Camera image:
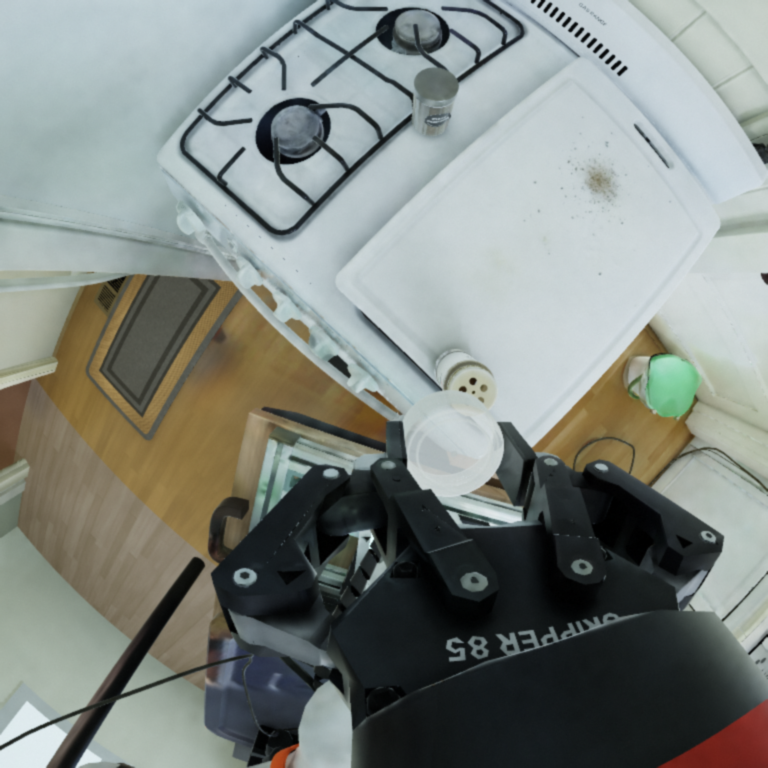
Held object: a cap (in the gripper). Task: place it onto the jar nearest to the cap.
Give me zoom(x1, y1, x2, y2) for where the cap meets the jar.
zoom(280, 310, 530, 560)
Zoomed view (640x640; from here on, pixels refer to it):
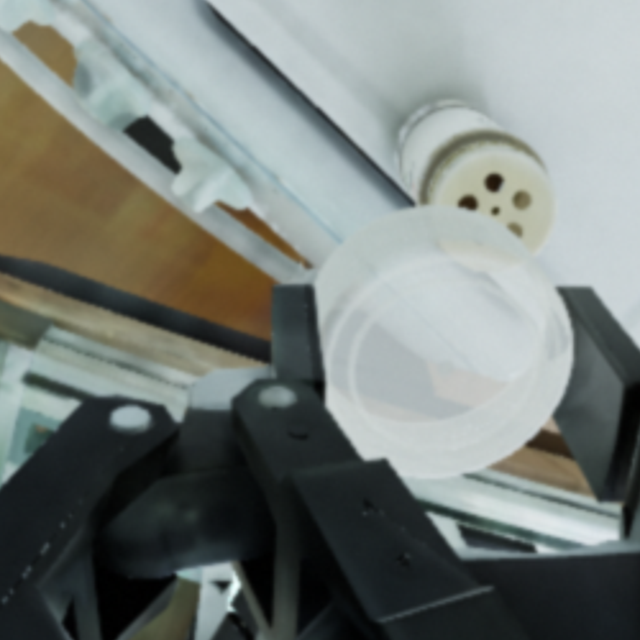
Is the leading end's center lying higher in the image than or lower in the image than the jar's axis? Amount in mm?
9 mm higher
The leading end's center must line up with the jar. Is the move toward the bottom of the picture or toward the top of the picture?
Down
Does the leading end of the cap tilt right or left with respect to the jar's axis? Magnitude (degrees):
3° left
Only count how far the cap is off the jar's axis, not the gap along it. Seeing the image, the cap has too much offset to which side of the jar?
The left
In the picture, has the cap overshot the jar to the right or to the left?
It has overshot to the left.
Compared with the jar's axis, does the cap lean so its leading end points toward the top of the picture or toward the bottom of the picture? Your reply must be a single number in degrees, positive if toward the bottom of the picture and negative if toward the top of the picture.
-6
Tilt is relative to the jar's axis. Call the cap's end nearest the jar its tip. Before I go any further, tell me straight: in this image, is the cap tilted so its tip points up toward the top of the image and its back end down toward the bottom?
Yes
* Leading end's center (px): [427, 321]
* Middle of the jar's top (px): [496, 211]
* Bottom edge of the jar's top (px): [492, 274]
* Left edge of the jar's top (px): [431, 211]
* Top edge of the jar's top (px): [499, 147]
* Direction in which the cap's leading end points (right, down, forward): [-0.01, -0.31, 0.95]
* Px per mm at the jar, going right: 3.2
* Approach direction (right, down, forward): [0.04, -0.21, 0.98]
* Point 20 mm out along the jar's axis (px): [509, 228]
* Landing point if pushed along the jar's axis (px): [376, 180]
